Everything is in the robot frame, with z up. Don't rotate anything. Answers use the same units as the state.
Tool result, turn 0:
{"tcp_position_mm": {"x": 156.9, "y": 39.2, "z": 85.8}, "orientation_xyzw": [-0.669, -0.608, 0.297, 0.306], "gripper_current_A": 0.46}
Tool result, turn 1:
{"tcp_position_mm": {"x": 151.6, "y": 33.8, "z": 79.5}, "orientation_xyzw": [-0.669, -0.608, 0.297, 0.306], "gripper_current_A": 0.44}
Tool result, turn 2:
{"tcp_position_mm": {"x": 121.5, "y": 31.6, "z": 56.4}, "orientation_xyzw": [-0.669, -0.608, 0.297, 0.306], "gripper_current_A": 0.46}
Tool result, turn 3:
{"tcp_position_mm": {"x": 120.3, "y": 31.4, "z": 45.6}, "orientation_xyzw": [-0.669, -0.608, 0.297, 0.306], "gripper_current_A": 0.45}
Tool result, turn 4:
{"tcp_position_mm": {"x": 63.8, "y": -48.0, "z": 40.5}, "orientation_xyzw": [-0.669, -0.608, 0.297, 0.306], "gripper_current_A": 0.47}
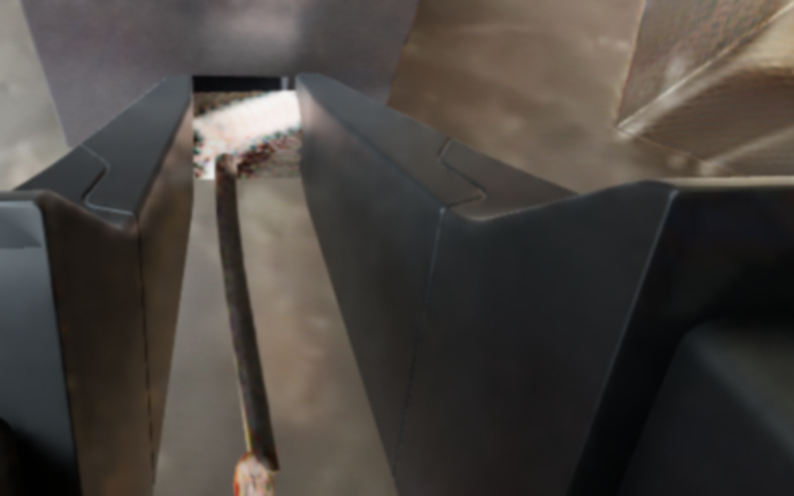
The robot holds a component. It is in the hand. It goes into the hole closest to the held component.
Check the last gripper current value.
0.47 A
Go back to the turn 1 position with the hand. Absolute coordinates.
{"x": 151.6, "y": 33.8, "z": 79.5}
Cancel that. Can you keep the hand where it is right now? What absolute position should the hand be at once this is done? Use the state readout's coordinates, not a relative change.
{"x": 63.8, "y": -48.0, "z": 40.5}
